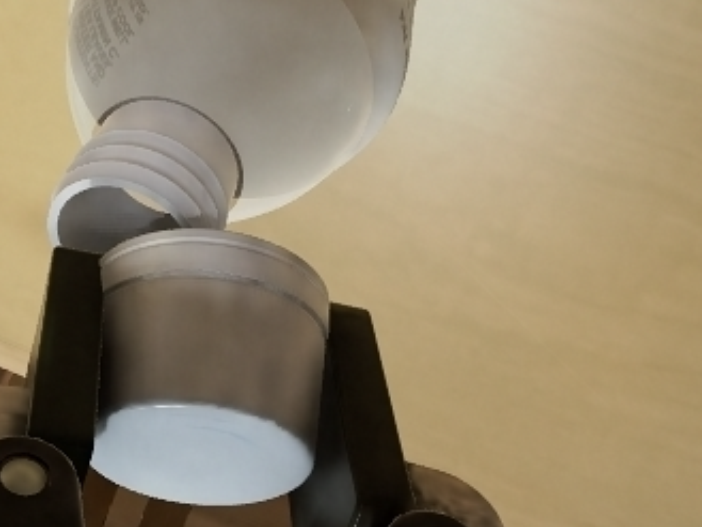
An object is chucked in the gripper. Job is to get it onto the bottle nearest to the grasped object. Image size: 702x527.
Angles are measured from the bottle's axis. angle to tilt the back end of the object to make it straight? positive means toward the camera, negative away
+11°
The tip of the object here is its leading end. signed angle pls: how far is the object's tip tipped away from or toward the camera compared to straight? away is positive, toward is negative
-11°
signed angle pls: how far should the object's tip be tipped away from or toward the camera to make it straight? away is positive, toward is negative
+11°
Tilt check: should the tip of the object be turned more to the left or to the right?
right
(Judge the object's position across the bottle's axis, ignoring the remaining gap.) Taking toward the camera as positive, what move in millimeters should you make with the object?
-11.5 mm
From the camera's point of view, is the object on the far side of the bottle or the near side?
The near side
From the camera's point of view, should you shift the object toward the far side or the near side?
The far side
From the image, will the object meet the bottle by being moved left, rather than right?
Yes
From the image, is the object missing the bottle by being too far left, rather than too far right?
No
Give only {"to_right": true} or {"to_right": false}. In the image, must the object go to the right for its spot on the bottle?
{"to_right": false}
